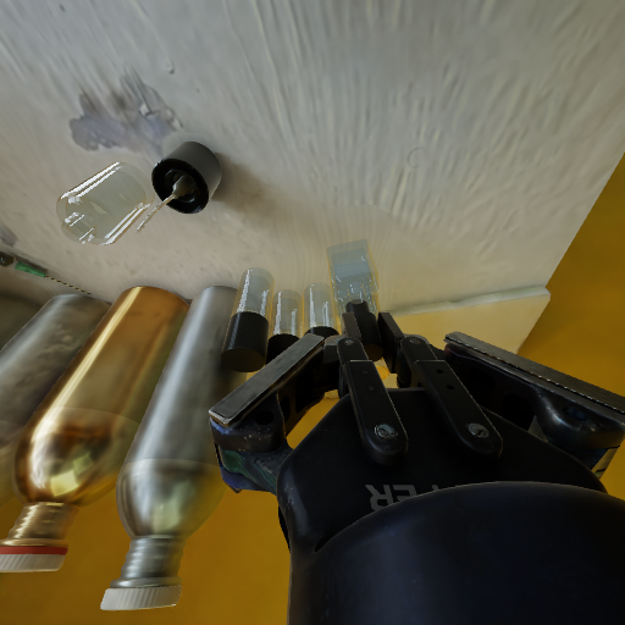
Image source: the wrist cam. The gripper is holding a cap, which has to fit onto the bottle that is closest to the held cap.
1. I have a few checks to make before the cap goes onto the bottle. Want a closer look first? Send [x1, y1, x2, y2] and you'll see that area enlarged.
[290, 270, 420, 400]
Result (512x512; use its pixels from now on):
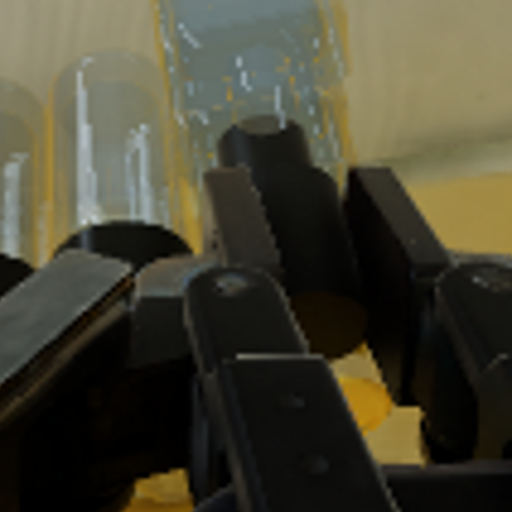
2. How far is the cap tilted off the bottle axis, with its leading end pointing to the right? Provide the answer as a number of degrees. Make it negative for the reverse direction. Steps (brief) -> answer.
Leading end at x=283, y=203
20 mm back along its center line: x=302, y=294
If it were straight, that would be at x=304, y=296
The difference has a component of 1.7 px to the left
At about 6.48 px/mm, that's 1.7 / 6.48 = 0.3 mm
Its back end leans asin(0.3 / 20) = 1° that way, so its leading end points to the right
Answer: 1
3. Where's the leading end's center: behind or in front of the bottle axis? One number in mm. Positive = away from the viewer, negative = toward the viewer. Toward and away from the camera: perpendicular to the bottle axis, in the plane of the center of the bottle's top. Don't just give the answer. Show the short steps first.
Leading end at x=283, y=203, bottle at x=265, y=110
Gap along the axis ≈ 21.8 mm
Pushed straight on, it lands at x=265, y=117
Its miss has a component of 6.7 px away from the viewer
Scale that way ≈ 3.87 px/mm
Offset = 6.7 / 3.87 = 1.7 mm
Answer: 1.7
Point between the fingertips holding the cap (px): x=292, y=220
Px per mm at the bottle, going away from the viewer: 3.9
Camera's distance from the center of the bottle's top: 19.5 cm
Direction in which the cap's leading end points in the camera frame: [-0.01, -0.69, 0.72]
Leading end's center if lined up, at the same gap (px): x=284, y=196
